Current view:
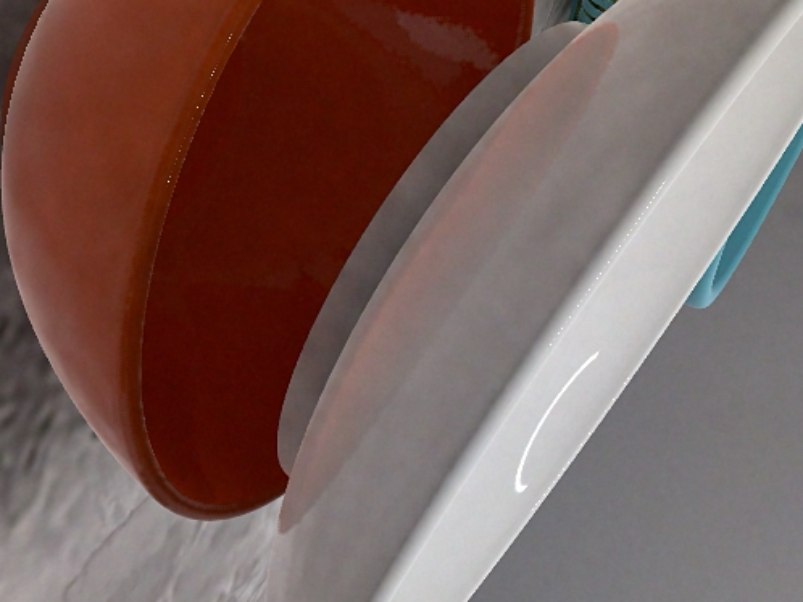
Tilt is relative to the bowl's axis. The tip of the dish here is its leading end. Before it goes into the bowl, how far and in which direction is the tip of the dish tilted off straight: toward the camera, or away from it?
2.4° toward the camera

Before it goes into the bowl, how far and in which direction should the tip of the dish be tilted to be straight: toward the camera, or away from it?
2.4° away from the camera

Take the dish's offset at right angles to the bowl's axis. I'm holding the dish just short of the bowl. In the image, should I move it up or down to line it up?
up

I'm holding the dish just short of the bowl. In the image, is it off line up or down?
down

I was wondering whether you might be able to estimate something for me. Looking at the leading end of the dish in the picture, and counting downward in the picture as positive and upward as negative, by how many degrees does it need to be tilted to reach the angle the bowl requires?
+8.5°

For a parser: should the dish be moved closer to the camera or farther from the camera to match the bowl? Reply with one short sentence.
It should be moved closer to the camera.

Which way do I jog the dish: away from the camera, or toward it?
toward
